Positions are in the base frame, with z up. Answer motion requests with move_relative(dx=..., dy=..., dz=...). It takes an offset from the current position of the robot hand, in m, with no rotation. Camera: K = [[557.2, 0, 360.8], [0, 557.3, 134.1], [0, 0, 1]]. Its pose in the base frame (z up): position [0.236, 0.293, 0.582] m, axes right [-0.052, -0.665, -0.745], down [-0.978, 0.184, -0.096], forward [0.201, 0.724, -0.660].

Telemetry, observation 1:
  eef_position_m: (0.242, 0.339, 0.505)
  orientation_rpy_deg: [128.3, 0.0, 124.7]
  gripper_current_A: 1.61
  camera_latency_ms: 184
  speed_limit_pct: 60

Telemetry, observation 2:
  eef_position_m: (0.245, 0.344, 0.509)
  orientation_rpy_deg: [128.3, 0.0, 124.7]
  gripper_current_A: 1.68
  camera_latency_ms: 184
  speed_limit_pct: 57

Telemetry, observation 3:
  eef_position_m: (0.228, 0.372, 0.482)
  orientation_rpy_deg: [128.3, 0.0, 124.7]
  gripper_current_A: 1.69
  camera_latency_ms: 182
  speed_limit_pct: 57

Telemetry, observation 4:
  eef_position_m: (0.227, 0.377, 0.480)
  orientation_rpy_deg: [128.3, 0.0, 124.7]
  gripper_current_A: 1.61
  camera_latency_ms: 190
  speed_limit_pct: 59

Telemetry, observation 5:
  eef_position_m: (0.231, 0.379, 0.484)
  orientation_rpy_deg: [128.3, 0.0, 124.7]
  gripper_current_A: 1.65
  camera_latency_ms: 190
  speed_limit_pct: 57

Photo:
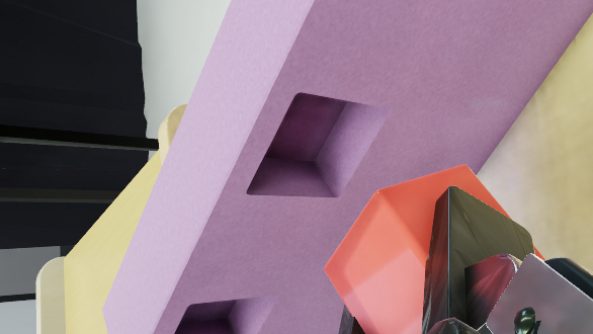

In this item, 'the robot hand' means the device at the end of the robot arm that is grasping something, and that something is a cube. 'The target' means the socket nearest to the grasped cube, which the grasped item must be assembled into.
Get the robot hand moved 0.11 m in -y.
move_relative(dx=0.000, dy=-0.110, dz=0.000)

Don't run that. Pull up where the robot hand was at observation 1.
(0.242, 0.339, 0.505)

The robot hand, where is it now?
(0.231, 0.379, 0.484)

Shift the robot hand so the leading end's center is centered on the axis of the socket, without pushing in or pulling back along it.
move_relative(dx=-0.003, dy=0.003, dz=0.003)
